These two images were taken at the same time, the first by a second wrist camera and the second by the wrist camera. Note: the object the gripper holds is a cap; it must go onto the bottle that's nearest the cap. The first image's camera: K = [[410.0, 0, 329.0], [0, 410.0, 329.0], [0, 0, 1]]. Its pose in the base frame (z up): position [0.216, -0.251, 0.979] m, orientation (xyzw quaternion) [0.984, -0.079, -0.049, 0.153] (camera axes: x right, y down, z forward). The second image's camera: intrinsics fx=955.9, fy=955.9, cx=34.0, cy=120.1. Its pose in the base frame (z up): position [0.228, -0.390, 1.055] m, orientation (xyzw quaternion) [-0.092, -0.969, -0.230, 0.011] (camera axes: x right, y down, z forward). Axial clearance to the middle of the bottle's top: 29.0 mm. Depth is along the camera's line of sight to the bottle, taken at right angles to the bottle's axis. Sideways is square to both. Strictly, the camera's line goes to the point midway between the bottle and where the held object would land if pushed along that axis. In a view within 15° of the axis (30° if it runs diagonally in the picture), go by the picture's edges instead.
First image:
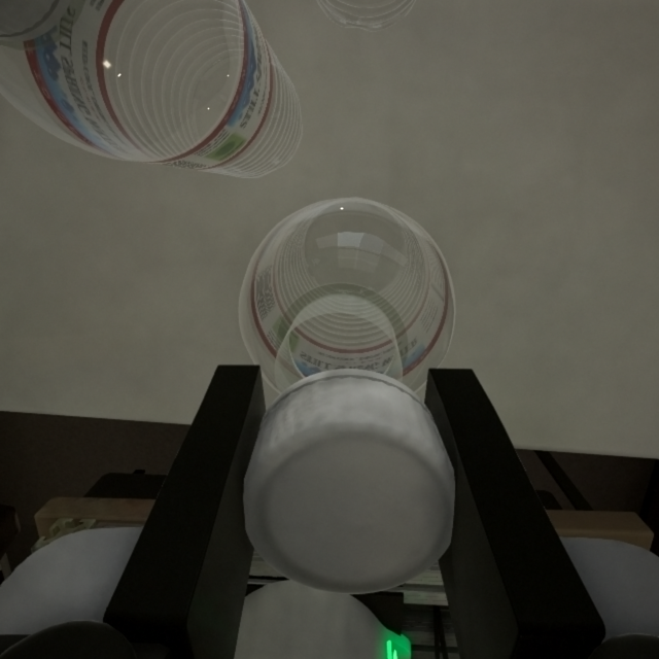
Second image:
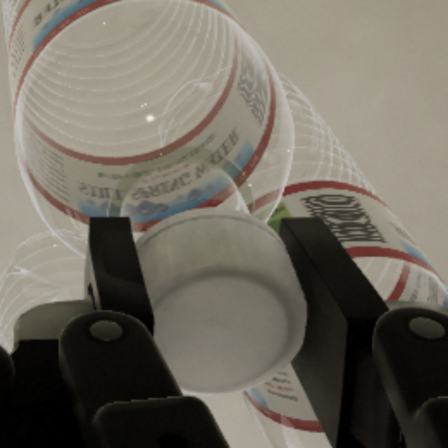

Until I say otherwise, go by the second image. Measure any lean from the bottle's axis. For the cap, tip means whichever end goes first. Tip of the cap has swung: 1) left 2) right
2
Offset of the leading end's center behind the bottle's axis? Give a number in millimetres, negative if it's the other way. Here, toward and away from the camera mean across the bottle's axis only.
-6
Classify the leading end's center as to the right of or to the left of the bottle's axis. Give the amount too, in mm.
0 mm
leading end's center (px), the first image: [347, 448]
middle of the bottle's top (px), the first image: [341, 349]
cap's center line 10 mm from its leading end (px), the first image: [348, 492]
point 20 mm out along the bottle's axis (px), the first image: [335, 389]
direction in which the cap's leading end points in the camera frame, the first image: [0.02, -0.31, 0.95]
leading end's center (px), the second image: [204, 277]
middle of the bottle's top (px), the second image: [181, 215]
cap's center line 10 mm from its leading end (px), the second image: [215, 314]
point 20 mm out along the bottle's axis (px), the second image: [204, 274]
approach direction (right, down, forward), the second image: [-0.06, -0.44, 0.89]
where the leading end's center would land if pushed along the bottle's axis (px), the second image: [172, 190]
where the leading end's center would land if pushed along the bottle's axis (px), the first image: [351, 373]
